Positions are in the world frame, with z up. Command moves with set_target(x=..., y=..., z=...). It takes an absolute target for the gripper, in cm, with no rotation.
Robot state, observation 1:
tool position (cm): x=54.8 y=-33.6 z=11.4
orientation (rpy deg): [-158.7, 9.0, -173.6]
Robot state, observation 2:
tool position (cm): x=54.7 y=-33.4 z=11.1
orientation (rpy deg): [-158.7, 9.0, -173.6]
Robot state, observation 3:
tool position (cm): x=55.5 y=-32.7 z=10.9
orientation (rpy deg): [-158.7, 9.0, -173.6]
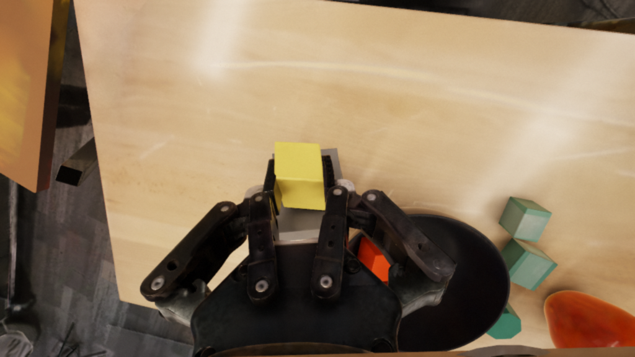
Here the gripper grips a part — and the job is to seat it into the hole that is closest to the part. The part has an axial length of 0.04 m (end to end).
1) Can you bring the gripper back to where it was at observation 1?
set_target(x=54.8, y=-33.6, z=11.4)
